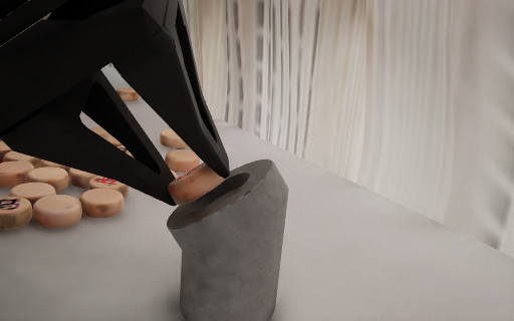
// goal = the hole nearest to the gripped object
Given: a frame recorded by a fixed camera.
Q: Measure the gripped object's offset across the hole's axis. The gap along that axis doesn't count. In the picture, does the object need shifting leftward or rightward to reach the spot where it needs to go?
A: It needs shifting rightward.
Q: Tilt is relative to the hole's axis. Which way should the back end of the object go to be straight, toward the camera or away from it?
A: Toward the camera, by 6°.
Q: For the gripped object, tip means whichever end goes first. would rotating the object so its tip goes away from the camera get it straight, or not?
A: yes
